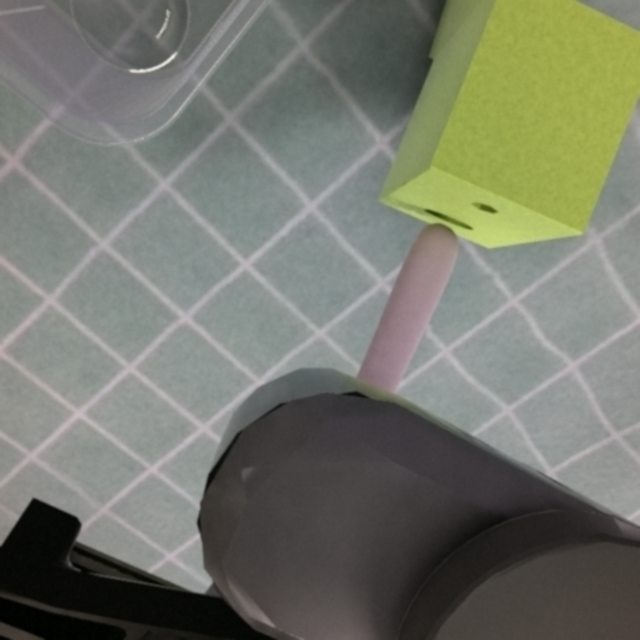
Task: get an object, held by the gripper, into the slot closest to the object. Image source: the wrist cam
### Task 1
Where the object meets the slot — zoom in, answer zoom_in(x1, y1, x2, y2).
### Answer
zoom_in(360, 160, 550, 350)
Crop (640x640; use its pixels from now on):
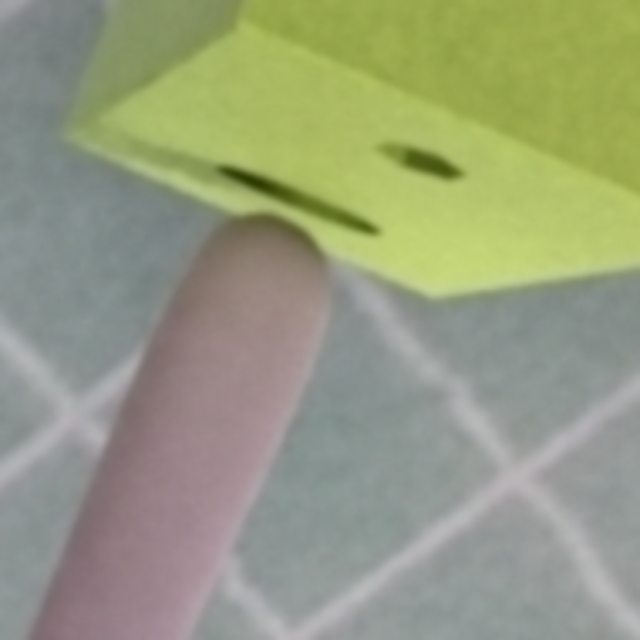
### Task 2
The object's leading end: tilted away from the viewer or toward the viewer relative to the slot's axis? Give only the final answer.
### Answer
Away
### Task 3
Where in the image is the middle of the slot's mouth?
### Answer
(298, 200)
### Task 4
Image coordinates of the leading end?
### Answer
(289, 221)
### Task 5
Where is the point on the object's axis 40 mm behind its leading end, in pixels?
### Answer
(130, 567)
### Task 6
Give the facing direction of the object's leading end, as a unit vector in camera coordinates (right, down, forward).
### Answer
[0.43, -0.88, 0.21]
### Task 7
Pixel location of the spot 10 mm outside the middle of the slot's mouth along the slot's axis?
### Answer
(262, 291)
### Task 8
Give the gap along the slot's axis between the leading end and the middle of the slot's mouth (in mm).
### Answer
2.4 mm
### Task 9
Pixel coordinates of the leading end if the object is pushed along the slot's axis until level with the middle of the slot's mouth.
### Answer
(298, 199)
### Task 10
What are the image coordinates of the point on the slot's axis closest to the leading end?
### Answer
(290, 222)
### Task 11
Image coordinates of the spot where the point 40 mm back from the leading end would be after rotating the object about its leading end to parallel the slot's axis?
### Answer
(144, 586)
